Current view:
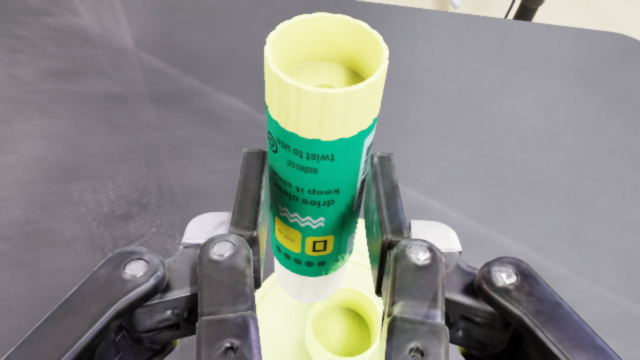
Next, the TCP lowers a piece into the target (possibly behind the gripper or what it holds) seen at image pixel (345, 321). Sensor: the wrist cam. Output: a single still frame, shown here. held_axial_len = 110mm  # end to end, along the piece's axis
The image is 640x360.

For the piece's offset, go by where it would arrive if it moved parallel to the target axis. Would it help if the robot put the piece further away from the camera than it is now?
No
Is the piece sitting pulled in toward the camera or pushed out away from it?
Pushed out away from the camera, 12 mm.
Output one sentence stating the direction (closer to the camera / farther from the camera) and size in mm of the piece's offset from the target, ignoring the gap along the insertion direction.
The piece is 12 mm farther from the camera.
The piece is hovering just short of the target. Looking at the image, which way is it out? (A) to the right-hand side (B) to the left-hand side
B
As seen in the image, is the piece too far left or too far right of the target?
Too far left
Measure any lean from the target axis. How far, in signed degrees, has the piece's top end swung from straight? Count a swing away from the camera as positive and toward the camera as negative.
+10.3°
